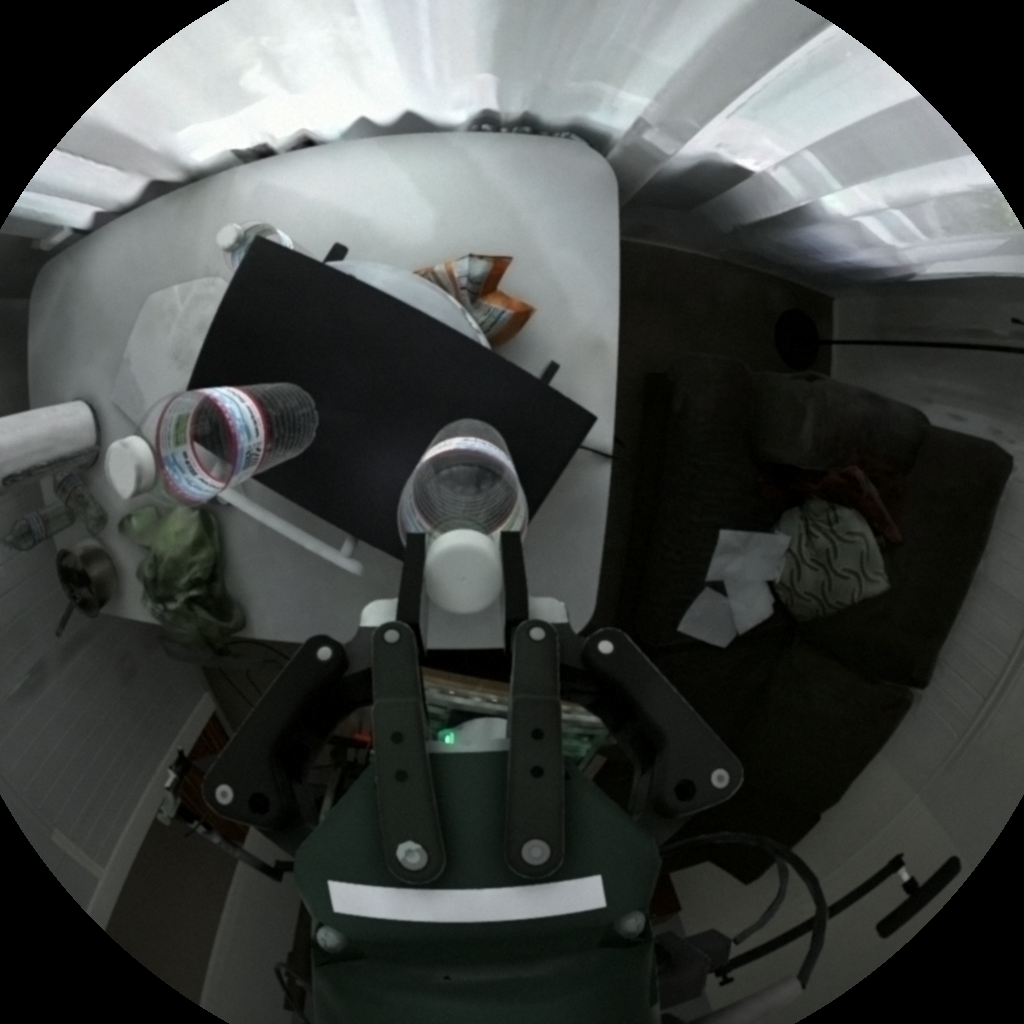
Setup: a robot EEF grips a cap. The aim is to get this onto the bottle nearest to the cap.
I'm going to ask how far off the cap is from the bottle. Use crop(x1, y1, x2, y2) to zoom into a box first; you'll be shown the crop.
crop(390, 470, 530, 610)
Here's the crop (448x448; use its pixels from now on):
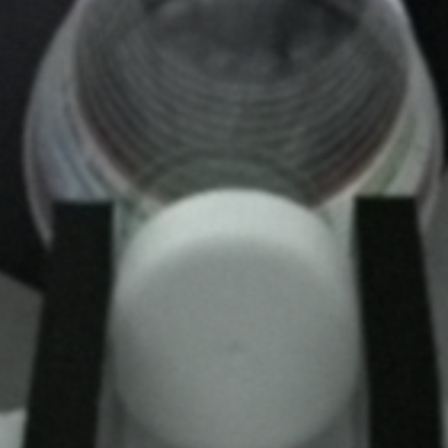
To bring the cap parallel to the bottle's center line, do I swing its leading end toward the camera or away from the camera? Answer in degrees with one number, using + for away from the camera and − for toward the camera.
-2.1
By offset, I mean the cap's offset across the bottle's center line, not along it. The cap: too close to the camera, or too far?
Too close
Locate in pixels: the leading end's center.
(236, 308)
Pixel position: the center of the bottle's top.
(221, 255)
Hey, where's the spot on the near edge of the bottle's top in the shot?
(229, 146)
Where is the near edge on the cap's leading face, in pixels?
(244, 190)
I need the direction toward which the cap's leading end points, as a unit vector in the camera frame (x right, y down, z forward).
[-0.10, -0.30, 0.95]
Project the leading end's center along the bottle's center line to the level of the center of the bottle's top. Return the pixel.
(239, 243)
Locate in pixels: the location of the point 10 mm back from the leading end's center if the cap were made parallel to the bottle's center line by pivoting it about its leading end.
(234, 352)
